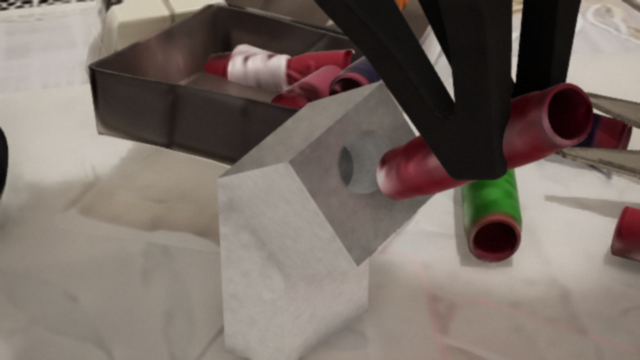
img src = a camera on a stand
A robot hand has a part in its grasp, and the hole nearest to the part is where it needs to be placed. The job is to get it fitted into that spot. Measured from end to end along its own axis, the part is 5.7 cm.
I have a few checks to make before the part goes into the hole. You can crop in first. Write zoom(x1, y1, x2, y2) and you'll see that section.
zoom(310, 20, 630, 340)
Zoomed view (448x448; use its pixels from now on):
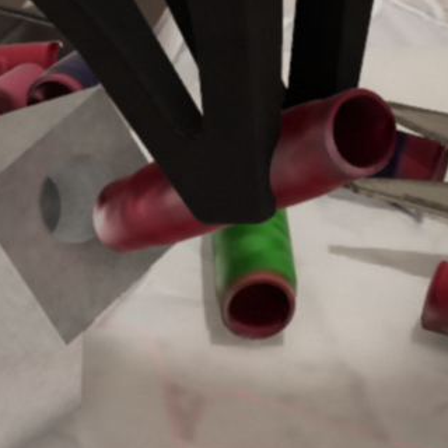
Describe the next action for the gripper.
Tilt the part's back end 5° down in the image, pivoting on its leading end. Move the part 5 mm up in the image and 5 mm closer to the camera. Then guide it straight in.
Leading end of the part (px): (125, 215)
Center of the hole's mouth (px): (78, 198)
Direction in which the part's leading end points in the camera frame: [-0.55, 0.21, 0.81]
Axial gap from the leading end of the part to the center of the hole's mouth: 5 mm
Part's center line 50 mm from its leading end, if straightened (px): (327, 175)
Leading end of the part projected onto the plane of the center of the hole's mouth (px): (107, 219)
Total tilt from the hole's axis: 6°
